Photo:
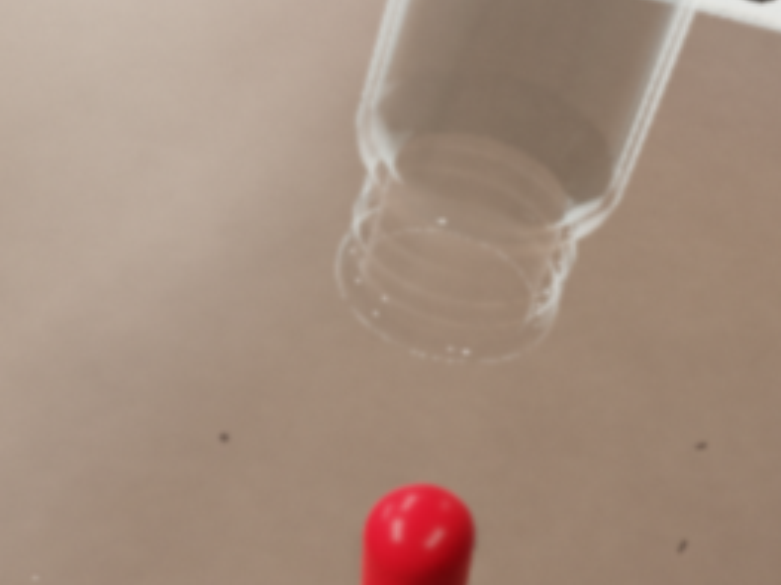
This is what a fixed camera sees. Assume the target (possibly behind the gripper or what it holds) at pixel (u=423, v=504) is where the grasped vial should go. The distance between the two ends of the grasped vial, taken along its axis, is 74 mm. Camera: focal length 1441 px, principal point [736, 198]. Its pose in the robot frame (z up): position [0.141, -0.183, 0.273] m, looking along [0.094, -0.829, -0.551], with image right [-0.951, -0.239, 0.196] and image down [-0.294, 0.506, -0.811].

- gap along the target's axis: 27.6 mm
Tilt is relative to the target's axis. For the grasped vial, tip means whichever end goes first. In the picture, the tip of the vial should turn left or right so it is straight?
right
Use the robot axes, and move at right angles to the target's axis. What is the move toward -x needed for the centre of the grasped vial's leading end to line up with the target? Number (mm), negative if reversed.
1.7
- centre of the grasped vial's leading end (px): [446, 289]
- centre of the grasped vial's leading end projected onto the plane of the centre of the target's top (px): [426, 474]
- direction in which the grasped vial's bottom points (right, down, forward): [-0.35, 0.78, 0.52]
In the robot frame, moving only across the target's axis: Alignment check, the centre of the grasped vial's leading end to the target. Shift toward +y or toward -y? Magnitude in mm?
4.4 mm +y
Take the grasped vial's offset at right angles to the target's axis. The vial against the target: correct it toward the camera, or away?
toward the camera
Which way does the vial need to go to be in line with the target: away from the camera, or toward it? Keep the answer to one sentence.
It needs to go toward the camera.
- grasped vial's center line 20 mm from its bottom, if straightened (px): [463, 131]
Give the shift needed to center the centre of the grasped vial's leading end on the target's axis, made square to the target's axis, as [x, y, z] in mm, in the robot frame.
[-1.7, 4.4, 0.0]
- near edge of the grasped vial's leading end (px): [437, 364]
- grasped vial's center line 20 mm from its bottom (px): [496, 138]
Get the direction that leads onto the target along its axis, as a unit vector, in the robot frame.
[0.00, 0.00, -1.00]
